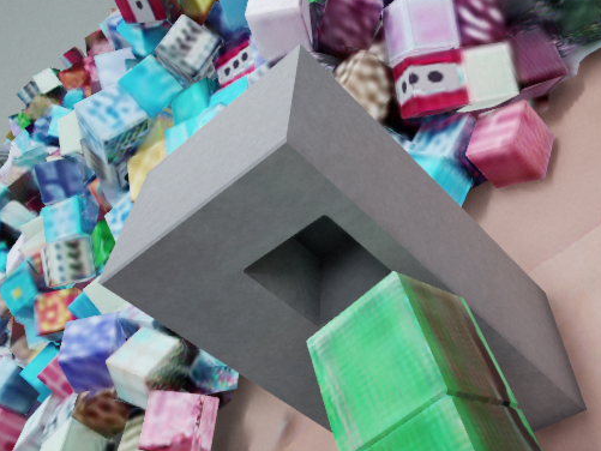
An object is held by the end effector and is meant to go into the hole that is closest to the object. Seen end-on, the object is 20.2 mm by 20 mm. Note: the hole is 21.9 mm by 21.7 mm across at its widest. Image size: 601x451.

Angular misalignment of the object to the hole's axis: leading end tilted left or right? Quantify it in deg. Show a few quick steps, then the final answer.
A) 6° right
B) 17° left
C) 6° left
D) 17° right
Leading end at (386, 317)
10 mm back along its center line: (408, 372)
If it were straight, that would be at (389, 368)
The difference has a component of 19.2 px right
At about 6.46 px/mm, that's 19.2 / 6.46 = 3.0 mm
Its back end leans asin(3.0 / 10) = 17° that way, so its leading end points left
So: B

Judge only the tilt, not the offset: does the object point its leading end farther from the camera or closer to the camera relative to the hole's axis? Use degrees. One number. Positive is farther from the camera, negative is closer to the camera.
-11

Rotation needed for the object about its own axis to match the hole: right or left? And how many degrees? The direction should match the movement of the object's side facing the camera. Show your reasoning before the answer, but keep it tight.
Across its leading end, its midline runs from (345, 350) to (431, 283)
Matched to the hole, that would run from (342, 349) to (433, 284)
So it's rolled about 4° left
So: 4° right

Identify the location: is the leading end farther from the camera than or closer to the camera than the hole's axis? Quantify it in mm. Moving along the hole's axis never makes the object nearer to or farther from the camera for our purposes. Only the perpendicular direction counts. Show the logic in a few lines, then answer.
Leading end at (386, 317), hole at (320, 274)
Gap along the axis ≈ 16.5 mm
Pushed straight in, it lands at (381, 249)
Its miss has a component of 24.6 px closer to the camera
Scale that way ≈ 3.77 px/mm
Offset = 24.6 / 3.77 = 6.5 mm
So: 6.5 mm closer

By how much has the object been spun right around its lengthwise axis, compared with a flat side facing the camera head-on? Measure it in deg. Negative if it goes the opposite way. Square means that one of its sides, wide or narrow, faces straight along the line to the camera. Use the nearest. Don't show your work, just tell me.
-30
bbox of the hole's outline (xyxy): [241, 213, 399, 326]
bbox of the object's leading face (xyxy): [303, 268, 464, 358]
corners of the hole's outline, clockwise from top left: (241, 270), (325, 213), (399, 278), (317, 326)
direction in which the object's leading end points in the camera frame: [-0.29, -0.68, 0.67]
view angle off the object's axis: 63°
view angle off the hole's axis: 45°
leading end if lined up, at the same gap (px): (317, 343)
